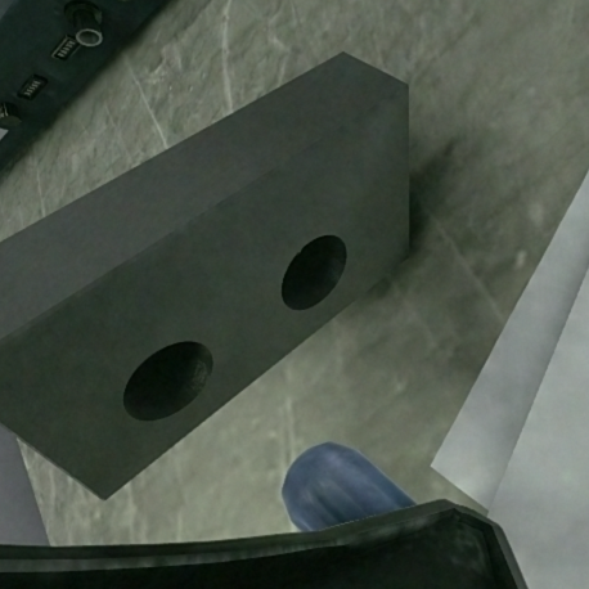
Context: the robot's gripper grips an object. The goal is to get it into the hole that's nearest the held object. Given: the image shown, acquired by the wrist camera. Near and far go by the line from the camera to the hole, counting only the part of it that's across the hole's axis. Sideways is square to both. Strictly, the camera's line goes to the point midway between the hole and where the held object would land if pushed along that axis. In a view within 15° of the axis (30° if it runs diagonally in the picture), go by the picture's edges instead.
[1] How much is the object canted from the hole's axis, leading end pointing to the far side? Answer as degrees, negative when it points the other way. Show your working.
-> Leading end at (303, 464)
10 mm back along its center line: (334, 493)
If it were straight, that would be at (334, 493)
The difference has a component of 0.1 px to the far side
At about 1.51 px/mm, that's 0.1 / 1.51 = 0.1 mm
Its back end leans asin(0.1 / 10) = 1° that way, so its leading end points to the near side
=> -1
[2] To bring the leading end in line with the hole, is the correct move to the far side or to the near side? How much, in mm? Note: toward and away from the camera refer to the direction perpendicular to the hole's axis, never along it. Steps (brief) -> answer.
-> Leading end at (303, 464), hole at (170, 381)
Gap along the axis ≈ 34.7 mm
Pushed straight in, it lands at (210, 374)
Its miss has a component of 21.1 px to the far side
Scale that way ≈ 2.56 px/mm
Offset = 21.1 / 2.56 = 8.2 mm
=> Near side, 8.2 mm
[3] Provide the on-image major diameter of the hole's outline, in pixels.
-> 103 px
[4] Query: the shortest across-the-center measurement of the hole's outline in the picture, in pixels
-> 61 px
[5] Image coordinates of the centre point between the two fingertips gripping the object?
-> (396, 552)
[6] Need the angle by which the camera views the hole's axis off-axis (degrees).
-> 52°
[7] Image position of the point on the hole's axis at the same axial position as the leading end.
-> (266, 479)
